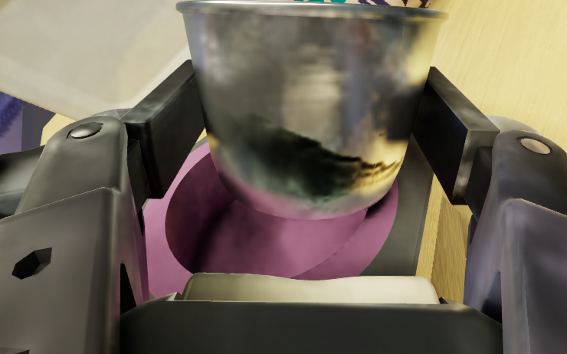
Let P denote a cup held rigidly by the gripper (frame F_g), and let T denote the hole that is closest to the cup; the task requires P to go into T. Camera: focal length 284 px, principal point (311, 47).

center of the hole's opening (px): (272, 178)
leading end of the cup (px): (306, 164)
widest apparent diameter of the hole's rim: 216 px
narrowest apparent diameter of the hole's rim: 151 px
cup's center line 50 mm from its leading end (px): (312, 17)
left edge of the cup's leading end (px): (220, 169)
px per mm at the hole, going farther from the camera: 1.9
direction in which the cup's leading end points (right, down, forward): [-0.04, 0.99, 0.09]
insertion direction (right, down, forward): [0.12, 0.95, 0.29]
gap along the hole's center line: 7.9 mm
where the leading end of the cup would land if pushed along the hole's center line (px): (309, 183)
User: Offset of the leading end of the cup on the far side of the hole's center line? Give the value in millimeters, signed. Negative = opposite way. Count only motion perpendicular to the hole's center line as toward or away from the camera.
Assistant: -6.8
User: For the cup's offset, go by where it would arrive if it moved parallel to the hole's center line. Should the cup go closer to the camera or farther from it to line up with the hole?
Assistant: Farther
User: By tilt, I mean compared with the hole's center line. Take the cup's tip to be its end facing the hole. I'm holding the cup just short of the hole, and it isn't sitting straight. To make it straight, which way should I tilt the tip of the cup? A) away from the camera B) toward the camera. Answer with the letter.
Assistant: A
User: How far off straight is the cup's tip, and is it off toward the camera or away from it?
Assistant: 10°, toward the camera
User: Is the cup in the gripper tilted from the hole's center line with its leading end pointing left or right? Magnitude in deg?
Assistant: left, 11°
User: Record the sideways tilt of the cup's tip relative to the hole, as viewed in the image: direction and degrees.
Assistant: Left, 11°
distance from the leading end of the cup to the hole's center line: 14.2 mm
